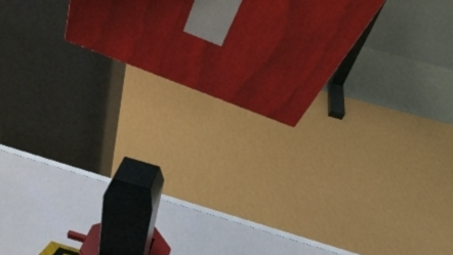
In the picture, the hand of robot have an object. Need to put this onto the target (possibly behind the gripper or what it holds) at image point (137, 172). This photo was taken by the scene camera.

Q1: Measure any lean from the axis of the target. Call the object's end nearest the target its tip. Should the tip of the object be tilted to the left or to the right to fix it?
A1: The tip should be tilted to the right.
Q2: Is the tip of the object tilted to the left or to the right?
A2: The tip is tilted to the left.
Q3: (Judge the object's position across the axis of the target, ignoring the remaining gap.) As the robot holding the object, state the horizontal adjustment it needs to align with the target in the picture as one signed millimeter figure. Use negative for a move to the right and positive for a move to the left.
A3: +6.3 mm
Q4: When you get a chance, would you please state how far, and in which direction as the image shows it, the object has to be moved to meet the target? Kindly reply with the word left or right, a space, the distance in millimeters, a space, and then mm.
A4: left 6.3 mm
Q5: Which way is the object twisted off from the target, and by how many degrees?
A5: Counterclockwise, 10.4°
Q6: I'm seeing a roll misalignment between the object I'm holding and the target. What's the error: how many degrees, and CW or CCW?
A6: 10.4° CCW
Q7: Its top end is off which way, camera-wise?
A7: Toward the camera.
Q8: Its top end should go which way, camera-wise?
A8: Away from the camera.
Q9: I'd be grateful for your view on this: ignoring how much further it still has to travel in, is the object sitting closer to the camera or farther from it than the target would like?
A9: closer
